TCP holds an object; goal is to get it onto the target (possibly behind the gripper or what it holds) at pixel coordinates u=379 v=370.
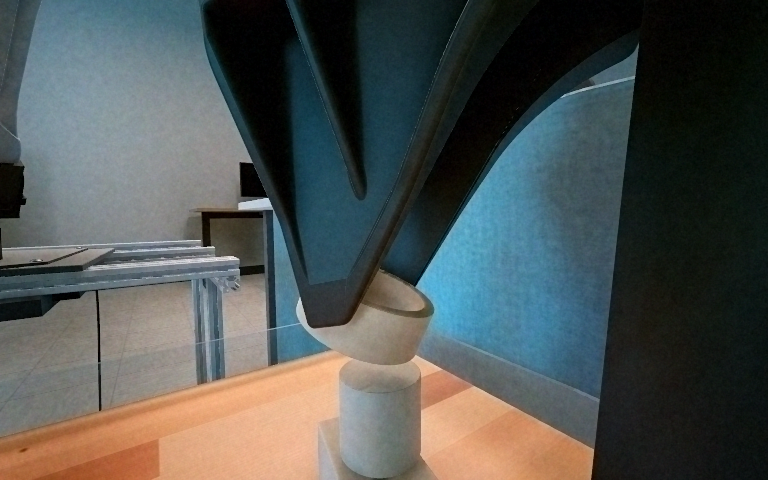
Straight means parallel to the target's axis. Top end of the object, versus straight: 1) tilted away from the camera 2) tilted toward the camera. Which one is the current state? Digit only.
2
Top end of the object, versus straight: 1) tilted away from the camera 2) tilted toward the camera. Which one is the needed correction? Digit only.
1
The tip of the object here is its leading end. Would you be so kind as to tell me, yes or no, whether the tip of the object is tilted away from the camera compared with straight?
Yes
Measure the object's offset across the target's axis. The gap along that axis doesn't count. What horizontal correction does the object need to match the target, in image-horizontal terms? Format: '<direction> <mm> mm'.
right 7 mm
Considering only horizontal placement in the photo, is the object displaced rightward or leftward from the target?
It's displaced leftward.
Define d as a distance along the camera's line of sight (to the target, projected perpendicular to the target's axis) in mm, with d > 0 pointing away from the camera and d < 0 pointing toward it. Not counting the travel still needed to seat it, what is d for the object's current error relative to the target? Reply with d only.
-9
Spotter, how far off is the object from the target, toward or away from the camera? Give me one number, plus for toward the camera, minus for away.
+9 mm
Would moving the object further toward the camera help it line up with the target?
No
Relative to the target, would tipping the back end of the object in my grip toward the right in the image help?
No
